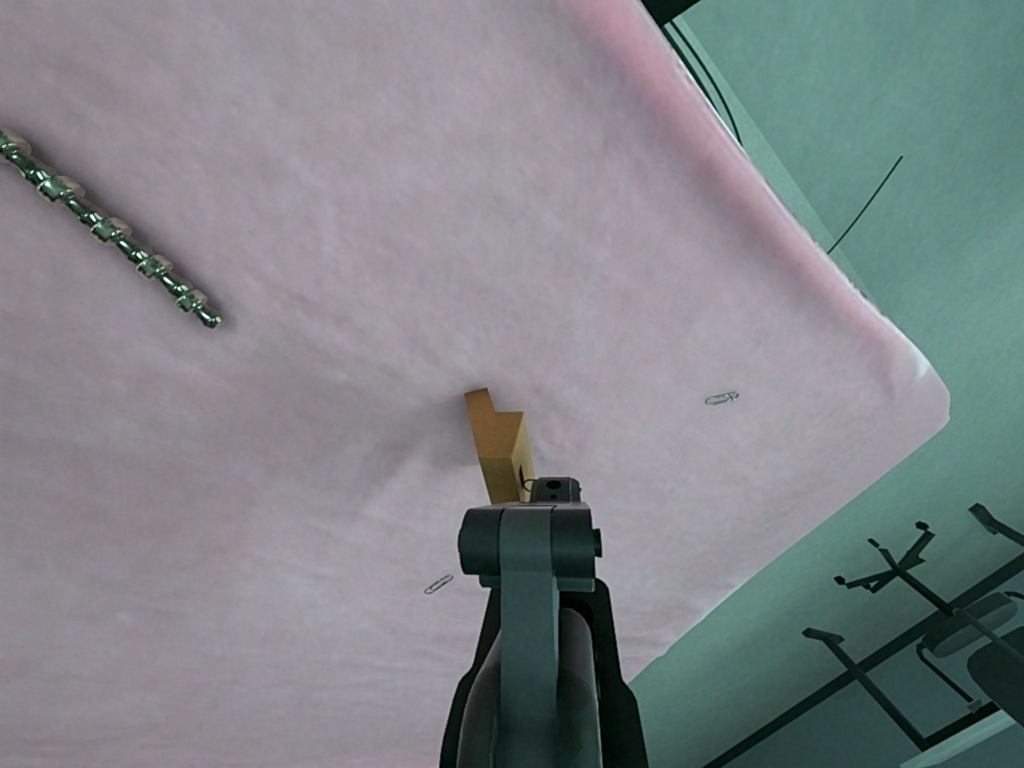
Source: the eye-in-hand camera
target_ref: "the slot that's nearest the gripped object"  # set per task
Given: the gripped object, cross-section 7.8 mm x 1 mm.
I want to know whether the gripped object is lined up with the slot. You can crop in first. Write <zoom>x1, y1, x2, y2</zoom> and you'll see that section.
<zoom>490, 440, 590, 540</zoom>
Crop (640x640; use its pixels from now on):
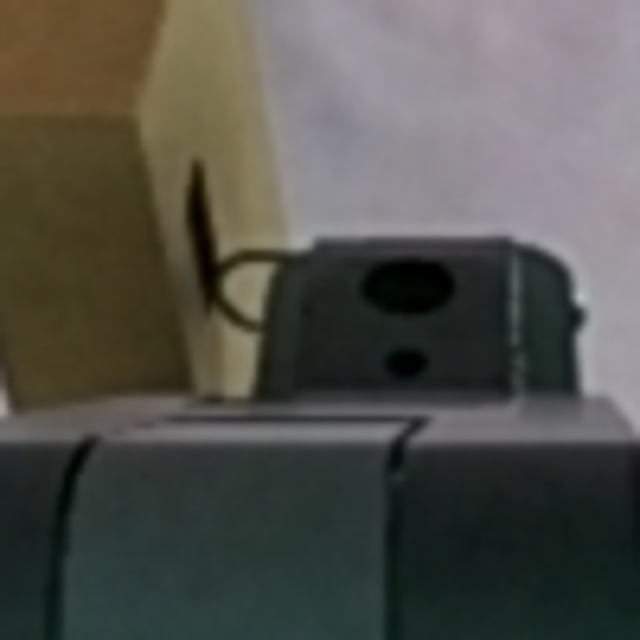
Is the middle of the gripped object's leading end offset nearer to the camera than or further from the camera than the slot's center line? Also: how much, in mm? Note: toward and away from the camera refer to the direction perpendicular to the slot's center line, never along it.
Hard to tell from this view: probably between 6 mm nearer and 5 mm further. A closer look or another angle would help.
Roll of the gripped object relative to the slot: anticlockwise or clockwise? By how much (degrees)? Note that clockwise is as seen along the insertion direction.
Can't tell exactly from this view: probably between 33° clockwise and 4° clockwise. I'd look again from closer, or from another side.
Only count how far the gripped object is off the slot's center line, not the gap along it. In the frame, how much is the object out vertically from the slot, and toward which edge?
4 mm, toward the bottom edge
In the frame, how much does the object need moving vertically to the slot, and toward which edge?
4 mm, toward the top edge
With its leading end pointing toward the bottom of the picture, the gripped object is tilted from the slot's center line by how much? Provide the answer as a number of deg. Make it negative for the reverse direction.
-1
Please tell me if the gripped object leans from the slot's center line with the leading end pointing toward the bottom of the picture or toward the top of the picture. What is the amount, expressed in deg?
up, 1°
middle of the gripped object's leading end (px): (211, 290)
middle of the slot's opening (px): (202, 238)
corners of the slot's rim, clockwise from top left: (197, 147), (221, 266), (208, 328), (183, 207)
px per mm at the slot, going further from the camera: 2.8
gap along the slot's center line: 1 mm
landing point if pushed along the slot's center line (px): (197, 289)
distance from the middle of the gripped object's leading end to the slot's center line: 4 mm
